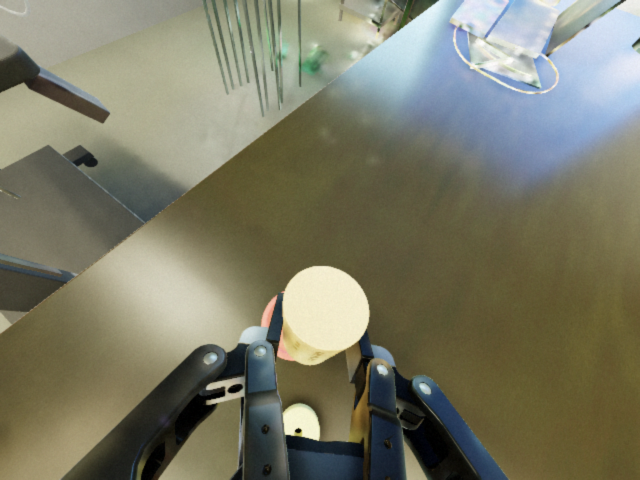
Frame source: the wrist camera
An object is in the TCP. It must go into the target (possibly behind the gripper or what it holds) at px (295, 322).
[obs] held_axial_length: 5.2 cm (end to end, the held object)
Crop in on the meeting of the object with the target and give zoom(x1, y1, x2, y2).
zoom(230, 270, 380, 420)
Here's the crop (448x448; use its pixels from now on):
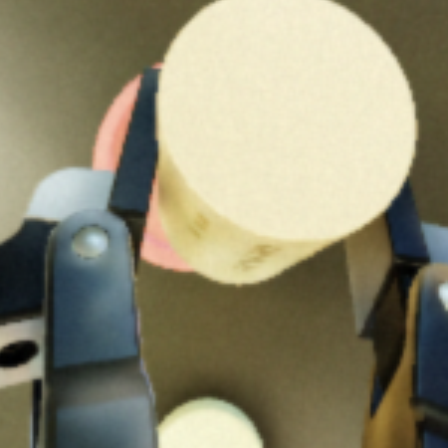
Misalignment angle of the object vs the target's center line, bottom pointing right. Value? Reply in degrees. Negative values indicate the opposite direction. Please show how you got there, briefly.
Bottom at [237, 193]
50 mm back along its center line: [288, 102]
If it were straight, that would be at [254, 196]
The difference has a component of 36.0 px right
At about 5.86 px/mm, that's 36.0 / 5.86 = 6.1 mm
Its top leans asin(6.1 / 50) = 7° that way, so its bottom points left
Final answer: -7
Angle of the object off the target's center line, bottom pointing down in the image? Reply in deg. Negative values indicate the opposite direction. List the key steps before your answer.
Bottom at [237, 193]
50 mm back along its center line: [288, 102]
If it were straight, that would be at [254, 196]
The difference has a component of 94.6 px up in the image
At about 6.27 px/mm, that's 94.6 / 6.27 = 15.1 mm
Its top leans asin(15.1 / 50) = 18° that way, so its bottom points down in the image
Final answer: 18
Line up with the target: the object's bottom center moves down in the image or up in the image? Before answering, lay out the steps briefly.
Bottom at [237, 193], target at [196, 156]
Gap along the axis ≈ 21.6 mm
Pushed straight in, it lands at [233, 193]
Its miss has a component of 36.4 px down in the image
Scale that way ≈ 4.06 px/mm
Offset = 36.4 / 4.06 = 9.0 mm
Final answer: Up
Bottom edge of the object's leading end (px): [240, 285]
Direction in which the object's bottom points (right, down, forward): [-0.22, 0.64, 0.73]
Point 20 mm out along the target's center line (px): [196, 152]
